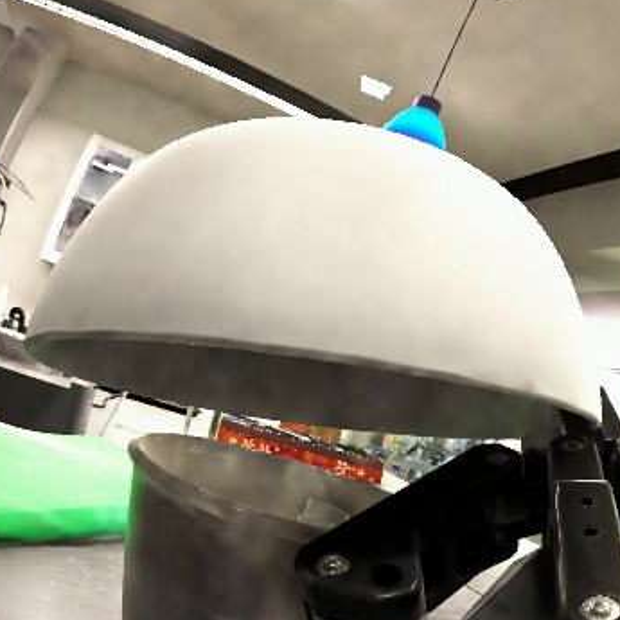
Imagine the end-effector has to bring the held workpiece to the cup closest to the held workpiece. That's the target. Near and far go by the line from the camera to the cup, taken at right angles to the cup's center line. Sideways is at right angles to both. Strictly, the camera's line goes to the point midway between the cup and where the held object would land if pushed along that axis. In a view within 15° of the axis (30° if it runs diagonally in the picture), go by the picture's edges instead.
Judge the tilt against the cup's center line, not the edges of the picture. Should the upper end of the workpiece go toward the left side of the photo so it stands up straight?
No

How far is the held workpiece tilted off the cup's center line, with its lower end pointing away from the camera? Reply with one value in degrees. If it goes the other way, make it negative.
-7.4

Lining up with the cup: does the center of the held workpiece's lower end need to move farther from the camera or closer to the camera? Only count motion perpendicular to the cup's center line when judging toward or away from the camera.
Closer
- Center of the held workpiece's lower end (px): (309, 409)
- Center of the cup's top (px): (290, 480)
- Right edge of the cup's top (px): (444, 520)
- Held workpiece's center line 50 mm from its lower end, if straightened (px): (358, 256)
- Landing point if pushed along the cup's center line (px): (292, 471)
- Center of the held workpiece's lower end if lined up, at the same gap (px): (308, 411)
